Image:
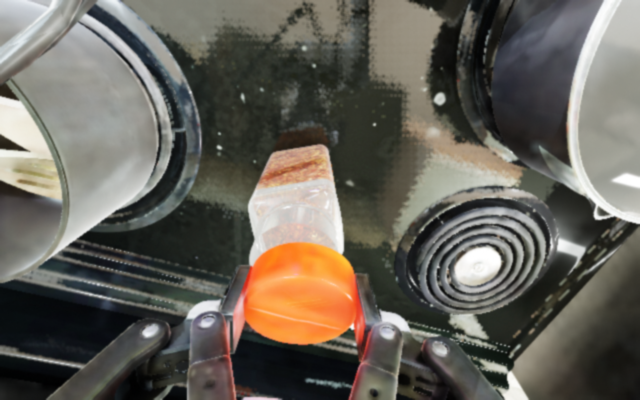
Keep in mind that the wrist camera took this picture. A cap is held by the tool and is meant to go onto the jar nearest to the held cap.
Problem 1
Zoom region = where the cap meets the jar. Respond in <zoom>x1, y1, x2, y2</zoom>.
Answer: <zoom>180, 200, 360, 380</zoom>
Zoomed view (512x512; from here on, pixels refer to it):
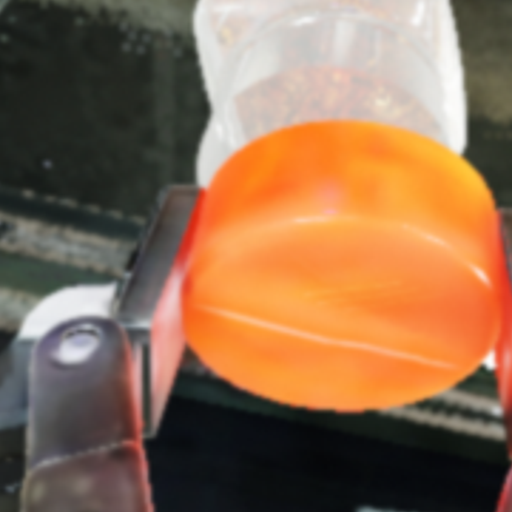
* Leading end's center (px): (349, 224)
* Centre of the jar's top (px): (326, 178)
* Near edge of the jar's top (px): (333, 66)
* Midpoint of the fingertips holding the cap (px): (349, 229)
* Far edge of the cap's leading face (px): (342, 310)
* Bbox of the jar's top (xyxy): [198, 66, 454, 275]
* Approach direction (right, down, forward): [-0.02, -0.42, 0.91]
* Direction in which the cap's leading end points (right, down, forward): [0.01, -0.58, 0.82]
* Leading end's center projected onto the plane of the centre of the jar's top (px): (350, 197)
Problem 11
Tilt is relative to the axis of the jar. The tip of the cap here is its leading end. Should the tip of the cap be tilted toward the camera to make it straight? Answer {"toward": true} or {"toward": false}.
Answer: {"toward": false}
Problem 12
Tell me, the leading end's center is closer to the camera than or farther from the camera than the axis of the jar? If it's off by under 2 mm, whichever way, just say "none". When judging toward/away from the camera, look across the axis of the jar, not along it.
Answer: Farther
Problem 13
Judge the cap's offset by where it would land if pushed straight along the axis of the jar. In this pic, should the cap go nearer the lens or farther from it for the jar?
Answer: Nearer
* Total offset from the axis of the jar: 7 mm
